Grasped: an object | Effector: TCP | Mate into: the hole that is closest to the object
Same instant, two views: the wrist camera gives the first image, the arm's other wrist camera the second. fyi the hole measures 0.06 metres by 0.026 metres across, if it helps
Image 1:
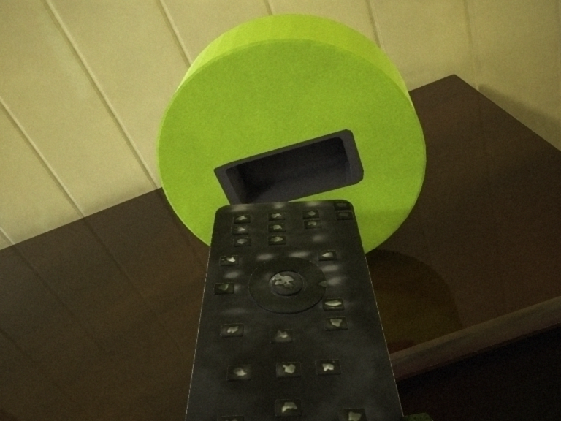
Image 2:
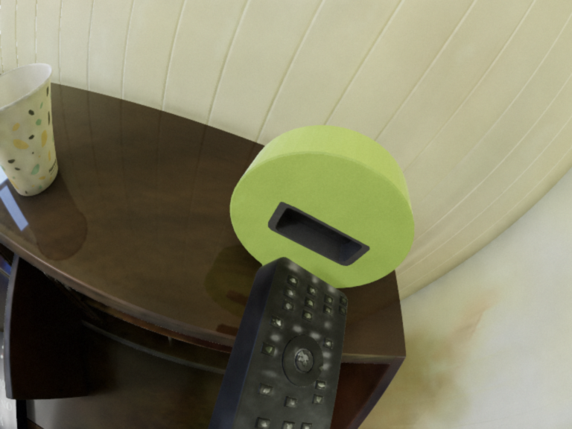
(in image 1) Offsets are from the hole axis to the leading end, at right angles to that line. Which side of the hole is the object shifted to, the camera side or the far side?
The far side, 1.5 mm.

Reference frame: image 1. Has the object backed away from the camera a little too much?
Yes

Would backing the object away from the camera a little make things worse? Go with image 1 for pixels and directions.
Yes

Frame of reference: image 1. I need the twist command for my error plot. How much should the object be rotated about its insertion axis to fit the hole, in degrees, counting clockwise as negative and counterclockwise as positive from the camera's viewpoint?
17°

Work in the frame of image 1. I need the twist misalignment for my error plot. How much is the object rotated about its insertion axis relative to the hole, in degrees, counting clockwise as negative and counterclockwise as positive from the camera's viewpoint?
-17°

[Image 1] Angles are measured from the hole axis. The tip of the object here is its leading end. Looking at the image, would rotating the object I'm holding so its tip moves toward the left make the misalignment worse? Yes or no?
Yes

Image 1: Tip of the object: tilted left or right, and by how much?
Left by 4°

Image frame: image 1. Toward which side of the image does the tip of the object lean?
Left
